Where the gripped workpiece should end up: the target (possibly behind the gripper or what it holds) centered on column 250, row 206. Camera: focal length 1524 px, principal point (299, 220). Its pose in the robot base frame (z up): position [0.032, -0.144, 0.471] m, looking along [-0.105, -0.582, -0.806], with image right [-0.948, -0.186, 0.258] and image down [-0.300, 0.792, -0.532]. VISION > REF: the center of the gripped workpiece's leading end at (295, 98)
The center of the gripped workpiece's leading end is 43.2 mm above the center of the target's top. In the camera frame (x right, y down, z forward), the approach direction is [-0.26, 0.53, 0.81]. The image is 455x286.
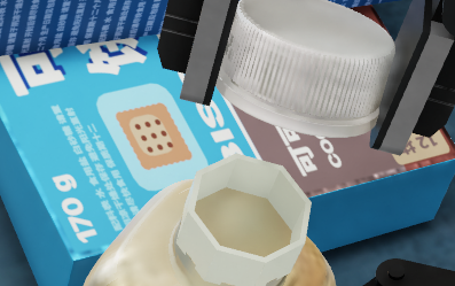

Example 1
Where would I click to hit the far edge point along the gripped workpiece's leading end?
(312, 72)
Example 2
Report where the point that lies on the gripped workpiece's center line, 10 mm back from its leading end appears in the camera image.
(307, 56)
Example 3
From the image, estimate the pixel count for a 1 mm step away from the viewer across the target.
3.4
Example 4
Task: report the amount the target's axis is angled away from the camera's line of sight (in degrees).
36.0
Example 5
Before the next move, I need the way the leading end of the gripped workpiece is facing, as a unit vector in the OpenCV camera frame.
[-0.26, 0.86, 0.44]
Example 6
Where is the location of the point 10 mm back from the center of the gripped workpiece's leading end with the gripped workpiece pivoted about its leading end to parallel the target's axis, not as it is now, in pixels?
(307, 70)
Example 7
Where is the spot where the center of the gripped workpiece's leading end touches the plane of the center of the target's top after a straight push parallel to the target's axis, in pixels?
(249, 205)
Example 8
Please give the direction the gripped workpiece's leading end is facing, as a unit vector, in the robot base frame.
[-0.06, 0.47, -0.88]
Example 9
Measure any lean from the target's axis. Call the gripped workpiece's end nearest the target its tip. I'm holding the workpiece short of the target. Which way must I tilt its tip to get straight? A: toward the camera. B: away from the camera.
B
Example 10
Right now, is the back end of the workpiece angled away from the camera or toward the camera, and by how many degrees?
Away from the camera, 27.7 degrees
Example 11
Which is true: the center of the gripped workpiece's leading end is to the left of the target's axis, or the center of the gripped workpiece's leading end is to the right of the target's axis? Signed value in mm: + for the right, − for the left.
-0.2
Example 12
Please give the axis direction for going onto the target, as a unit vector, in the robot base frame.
[0.00, 0.00, -1.00]
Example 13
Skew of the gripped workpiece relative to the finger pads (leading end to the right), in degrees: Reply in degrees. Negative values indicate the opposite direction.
0.4
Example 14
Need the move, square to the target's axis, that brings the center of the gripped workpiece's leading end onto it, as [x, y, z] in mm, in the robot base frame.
[-0.1, 0.2, 0.0]
